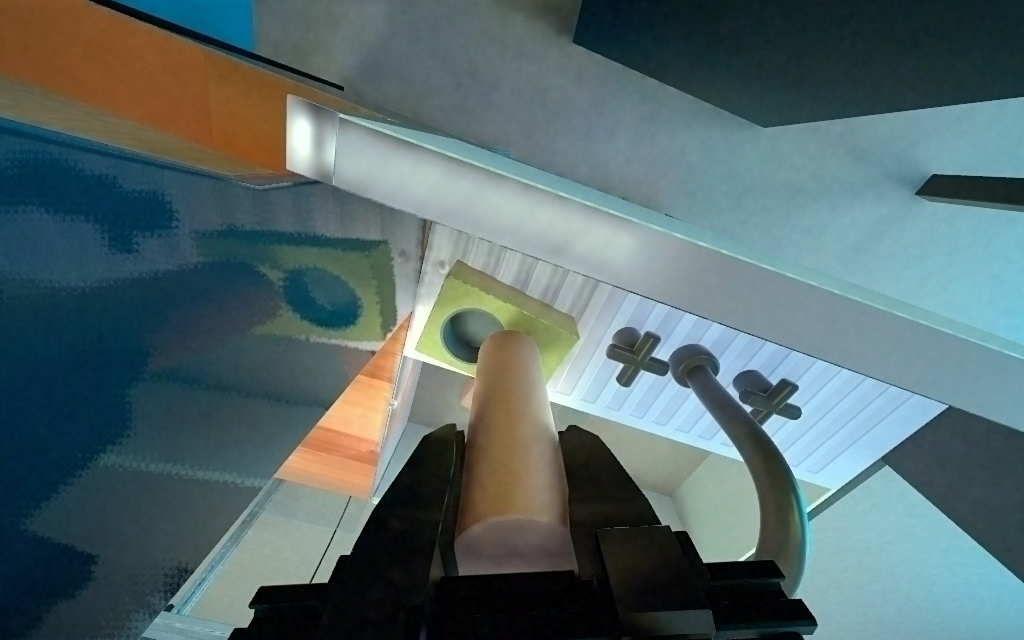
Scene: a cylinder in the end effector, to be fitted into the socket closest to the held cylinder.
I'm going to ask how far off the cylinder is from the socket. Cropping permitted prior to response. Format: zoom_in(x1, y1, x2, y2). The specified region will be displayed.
zoom_in(340, 160, 790, 610)
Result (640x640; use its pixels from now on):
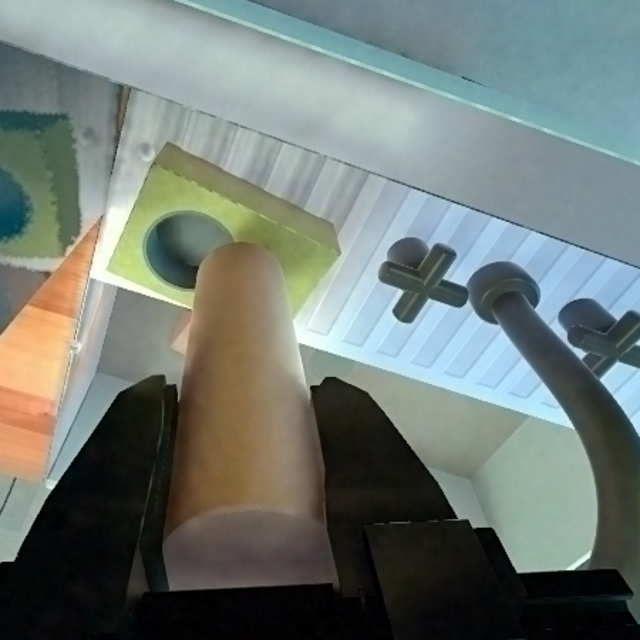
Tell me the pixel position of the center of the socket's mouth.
[189, 253]
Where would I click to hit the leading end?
[240, 280]
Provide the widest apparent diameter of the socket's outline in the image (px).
88 px
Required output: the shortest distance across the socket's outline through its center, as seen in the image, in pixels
74 px
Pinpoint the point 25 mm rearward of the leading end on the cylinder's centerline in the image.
[241, 324]
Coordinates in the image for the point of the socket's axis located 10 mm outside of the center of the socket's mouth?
[185, 267]
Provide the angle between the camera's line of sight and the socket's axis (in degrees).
32.0°
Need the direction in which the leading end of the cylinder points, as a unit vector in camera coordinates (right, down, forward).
[-0.03, -0.40, 0.92]
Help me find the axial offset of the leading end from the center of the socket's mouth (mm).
17.9 mm
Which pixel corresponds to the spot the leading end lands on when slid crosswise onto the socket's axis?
[181, 279]
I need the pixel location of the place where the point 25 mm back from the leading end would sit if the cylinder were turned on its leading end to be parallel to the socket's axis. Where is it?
[235, 329]
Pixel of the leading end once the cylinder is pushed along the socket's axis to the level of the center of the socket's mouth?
[243, 253]
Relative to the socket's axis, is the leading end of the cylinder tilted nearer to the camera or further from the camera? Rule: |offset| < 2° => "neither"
Further
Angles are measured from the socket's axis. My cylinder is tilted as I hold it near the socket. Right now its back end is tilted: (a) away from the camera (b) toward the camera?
b
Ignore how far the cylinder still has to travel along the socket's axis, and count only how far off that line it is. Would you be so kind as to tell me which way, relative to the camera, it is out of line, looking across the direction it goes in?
Toward the camera
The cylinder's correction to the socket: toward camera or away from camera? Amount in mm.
Away from camera, 4.5 mm.
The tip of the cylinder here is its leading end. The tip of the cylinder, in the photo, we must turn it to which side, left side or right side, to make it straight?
right
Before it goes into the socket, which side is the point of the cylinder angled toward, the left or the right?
It's angled toward the left.
